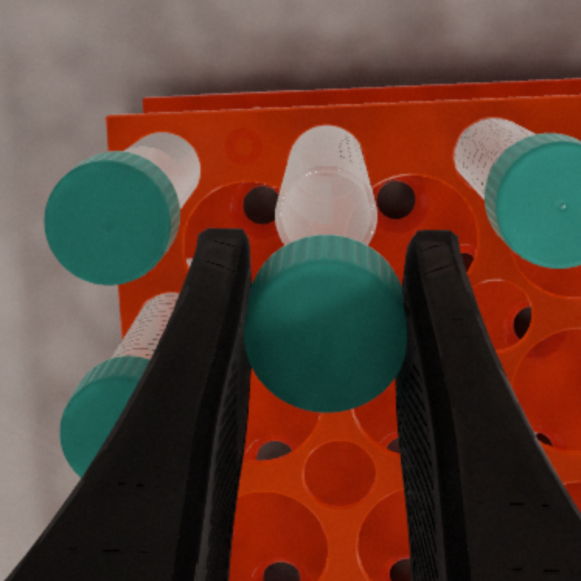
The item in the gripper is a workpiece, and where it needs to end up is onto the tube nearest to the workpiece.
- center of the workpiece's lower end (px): [326, 309]
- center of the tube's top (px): [326, 216]
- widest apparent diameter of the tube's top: 103 px
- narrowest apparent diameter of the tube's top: 100 px
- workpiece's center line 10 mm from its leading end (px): [325, 337]
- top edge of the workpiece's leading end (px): [326, 233]
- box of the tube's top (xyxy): [274, 165, 377, 266]
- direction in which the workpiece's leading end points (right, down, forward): [0.04, -0.24, 0.97]
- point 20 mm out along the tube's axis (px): [326, 242]
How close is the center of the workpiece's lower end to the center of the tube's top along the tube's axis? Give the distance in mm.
Can't tell exactly when looking along the axis: about 22 to 40 mm. A side view would settle it.
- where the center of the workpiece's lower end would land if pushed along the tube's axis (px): [326, 259]
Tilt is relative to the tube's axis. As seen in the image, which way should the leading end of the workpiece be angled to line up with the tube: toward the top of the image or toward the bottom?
bottom
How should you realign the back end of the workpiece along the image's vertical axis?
Tilt it up
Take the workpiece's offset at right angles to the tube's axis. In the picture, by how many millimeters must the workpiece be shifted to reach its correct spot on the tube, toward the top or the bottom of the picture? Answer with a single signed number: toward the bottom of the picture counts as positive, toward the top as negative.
-7.2 mm
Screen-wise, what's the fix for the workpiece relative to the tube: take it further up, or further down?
Take it further up on the screen.
